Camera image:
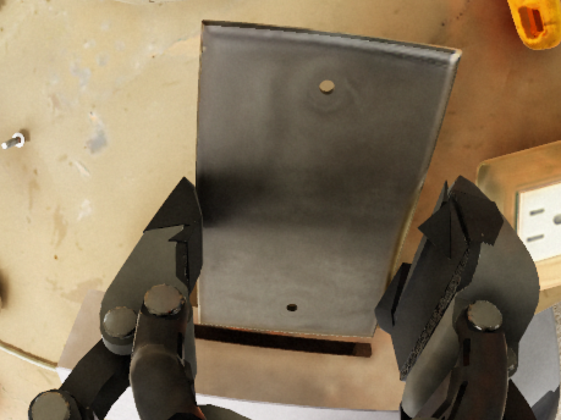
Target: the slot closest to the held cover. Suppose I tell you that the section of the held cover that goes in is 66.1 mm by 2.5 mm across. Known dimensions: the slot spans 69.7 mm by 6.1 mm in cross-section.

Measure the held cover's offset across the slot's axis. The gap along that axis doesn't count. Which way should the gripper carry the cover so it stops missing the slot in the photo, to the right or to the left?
It should carry it to the left.
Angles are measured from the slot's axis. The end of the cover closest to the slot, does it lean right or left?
It leans right.
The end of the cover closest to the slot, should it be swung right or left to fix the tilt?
It should be swung left.
